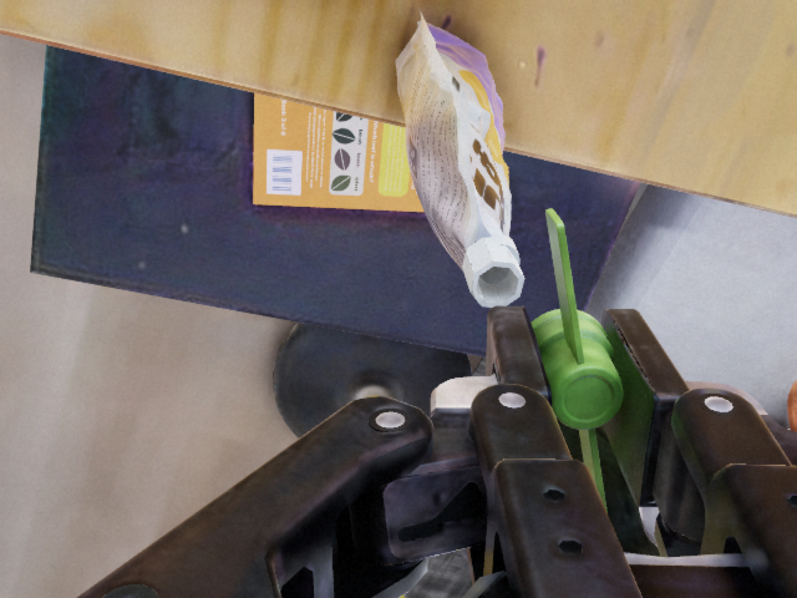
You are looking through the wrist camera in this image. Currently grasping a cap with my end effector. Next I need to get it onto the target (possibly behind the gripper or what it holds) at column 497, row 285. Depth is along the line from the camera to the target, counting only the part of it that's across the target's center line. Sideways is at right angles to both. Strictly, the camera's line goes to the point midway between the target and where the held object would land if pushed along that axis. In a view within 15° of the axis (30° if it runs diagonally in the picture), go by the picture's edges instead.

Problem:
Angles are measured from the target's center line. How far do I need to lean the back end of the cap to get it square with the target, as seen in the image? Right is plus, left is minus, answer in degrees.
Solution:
-2.6°
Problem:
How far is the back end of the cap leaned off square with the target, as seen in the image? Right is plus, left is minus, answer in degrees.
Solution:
2.6°
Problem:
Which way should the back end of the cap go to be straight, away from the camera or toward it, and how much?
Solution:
Away from the camera, 6.7 degrees.
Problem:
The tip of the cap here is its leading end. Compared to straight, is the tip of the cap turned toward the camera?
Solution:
No
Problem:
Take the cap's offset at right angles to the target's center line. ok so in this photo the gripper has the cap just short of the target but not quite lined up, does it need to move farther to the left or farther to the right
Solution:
farther to the left
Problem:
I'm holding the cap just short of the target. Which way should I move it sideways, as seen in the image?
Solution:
Left.
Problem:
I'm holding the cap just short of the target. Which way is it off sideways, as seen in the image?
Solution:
Right.
